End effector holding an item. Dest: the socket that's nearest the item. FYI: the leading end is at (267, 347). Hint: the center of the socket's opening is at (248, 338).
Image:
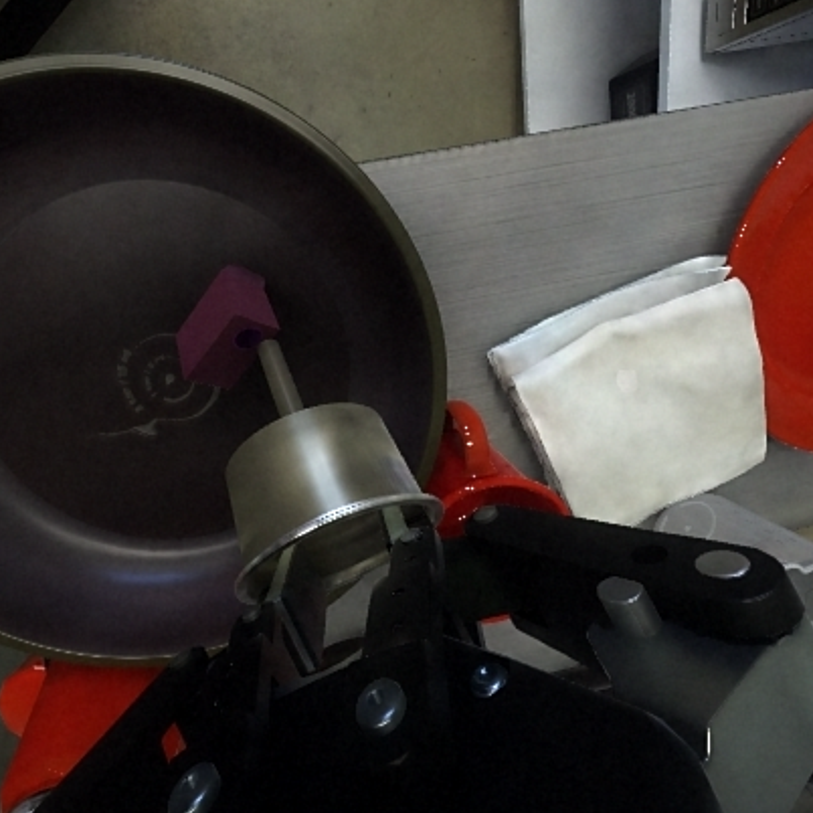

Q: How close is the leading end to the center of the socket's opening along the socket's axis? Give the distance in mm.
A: 0.6 mm
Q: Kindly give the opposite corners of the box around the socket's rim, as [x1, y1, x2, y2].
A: [235, 328, 261, 348]
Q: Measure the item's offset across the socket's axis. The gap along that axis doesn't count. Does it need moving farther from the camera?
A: No.
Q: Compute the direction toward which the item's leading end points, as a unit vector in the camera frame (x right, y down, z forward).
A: [-0.34, -0.70, 0.63]
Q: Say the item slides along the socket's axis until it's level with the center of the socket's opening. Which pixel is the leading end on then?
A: (267, 346)
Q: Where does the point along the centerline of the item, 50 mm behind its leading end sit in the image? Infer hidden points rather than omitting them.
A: (302, 440)
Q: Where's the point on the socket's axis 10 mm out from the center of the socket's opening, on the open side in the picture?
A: (254, 355)
